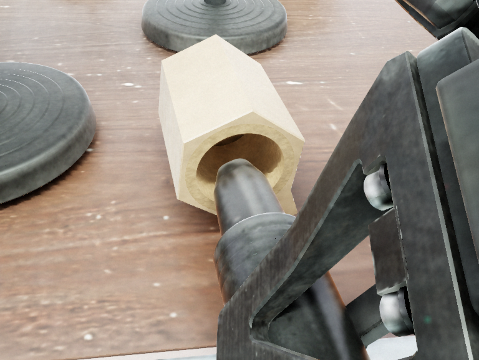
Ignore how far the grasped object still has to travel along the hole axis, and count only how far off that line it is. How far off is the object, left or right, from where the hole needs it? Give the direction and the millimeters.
2.1 mm left

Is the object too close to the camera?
Yes.
